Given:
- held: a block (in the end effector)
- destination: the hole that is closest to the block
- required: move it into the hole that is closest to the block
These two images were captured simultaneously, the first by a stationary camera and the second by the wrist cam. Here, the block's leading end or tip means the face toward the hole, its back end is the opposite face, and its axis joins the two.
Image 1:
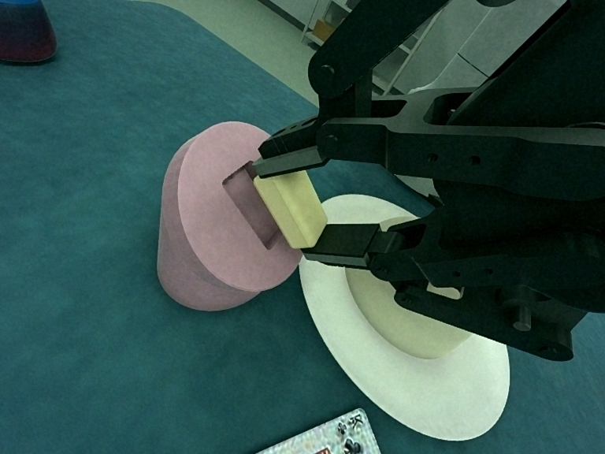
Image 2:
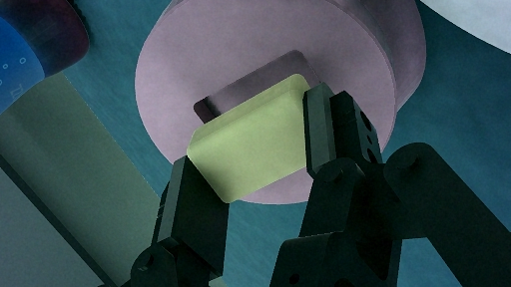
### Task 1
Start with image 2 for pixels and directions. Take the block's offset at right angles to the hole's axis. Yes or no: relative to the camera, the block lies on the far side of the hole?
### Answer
No
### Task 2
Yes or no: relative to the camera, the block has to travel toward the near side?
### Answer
No
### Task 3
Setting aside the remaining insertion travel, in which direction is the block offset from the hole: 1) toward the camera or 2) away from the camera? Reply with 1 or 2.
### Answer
1
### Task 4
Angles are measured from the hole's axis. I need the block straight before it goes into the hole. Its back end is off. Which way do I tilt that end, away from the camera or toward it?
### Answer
Away from the camera.
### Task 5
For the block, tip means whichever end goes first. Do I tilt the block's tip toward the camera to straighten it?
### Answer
Yes.
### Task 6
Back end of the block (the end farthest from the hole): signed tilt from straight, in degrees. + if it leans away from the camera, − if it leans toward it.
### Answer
-4°
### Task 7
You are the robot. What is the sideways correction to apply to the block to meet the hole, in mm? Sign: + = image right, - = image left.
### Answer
-1.9 mm
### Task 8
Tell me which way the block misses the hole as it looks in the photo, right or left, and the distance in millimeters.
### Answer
Right, 1.9 millimeters
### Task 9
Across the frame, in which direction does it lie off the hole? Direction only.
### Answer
right
